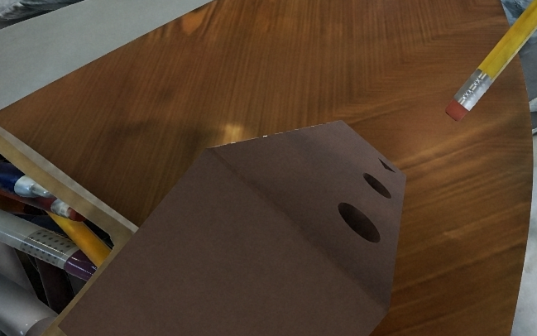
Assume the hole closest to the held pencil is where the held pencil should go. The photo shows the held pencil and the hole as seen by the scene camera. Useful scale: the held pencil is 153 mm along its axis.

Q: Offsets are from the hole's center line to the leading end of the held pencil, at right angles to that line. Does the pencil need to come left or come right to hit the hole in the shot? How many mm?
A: Left, 4.2 mm
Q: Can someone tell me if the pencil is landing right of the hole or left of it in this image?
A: It's landing right of it.
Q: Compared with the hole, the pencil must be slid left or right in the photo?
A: Left
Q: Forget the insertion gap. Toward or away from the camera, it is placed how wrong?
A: Too far away from the camera
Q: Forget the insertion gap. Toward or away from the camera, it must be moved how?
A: Toward the camera
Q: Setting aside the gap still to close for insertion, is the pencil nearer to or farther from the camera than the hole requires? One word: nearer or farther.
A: farther
